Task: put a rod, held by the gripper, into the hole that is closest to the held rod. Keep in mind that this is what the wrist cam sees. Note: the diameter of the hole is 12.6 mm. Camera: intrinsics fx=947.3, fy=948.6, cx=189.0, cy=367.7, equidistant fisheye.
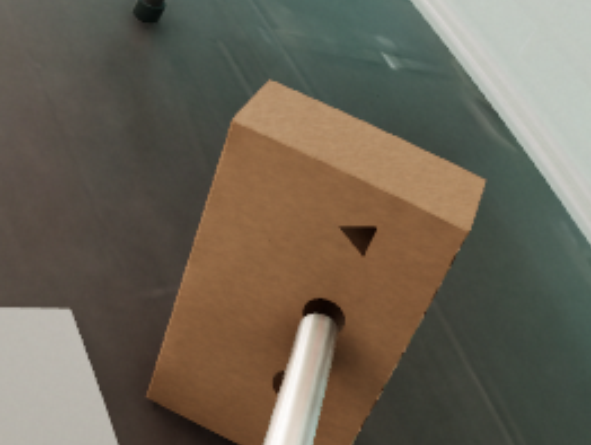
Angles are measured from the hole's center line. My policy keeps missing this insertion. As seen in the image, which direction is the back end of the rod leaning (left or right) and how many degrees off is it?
Right, 7.2 degrees
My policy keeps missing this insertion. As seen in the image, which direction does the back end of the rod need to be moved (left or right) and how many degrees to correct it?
Left, 7.2 degrees
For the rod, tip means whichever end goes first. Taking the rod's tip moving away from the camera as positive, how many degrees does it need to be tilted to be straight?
-6.3°
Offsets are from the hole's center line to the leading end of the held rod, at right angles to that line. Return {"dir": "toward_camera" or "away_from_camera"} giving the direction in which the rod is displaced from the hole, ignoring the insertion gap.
{"dir": "away_from_camera"}
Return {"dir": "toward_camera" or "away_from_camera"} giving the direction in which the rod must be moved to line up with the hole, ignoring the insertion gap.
{"dir": "toward_camera"}
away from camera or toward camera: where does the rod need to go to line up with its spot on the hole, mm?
toward camera, 4.1 mm
